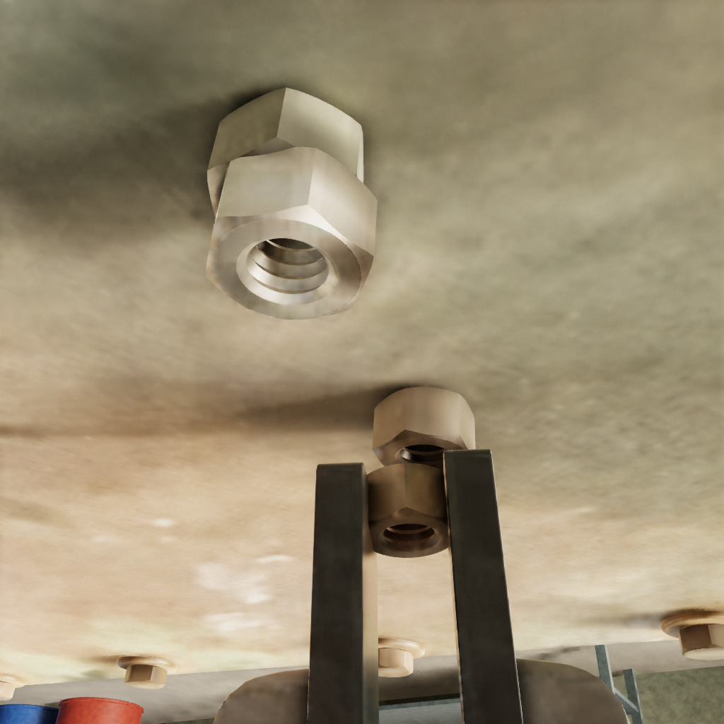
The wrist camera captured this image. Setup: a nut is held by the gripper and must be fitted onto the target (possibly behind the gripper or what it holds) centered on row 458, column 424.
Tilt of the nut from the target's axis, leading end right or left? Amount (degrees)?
3.5° left
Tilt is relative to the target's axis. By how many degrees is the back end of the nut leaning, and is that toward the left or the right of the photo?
3.5°, toward the right.
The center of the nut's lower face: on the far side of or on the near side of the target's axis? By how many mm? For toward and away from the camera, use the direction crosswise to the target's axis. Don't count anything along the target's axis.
3.5 mm to the far side
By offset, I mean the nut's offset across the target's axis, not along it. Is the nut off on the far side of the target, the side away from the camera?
Yes
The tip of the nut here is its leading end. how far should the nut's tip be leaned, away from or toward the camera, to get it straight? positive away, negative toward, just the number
-5.1°
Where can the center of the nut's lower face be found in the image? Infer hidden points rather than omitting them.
(406, 486)
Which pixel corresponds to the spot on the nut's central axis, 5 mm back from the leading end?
(407, 515)
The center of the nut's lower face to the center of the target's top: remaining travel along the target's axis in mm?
3.1 mm
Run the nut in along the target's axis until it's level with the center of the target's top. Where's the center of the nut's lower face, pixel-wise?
(407, 468)
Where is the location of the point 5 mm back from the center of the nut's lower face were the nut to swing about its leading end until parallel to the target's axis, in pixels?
(405, 516)
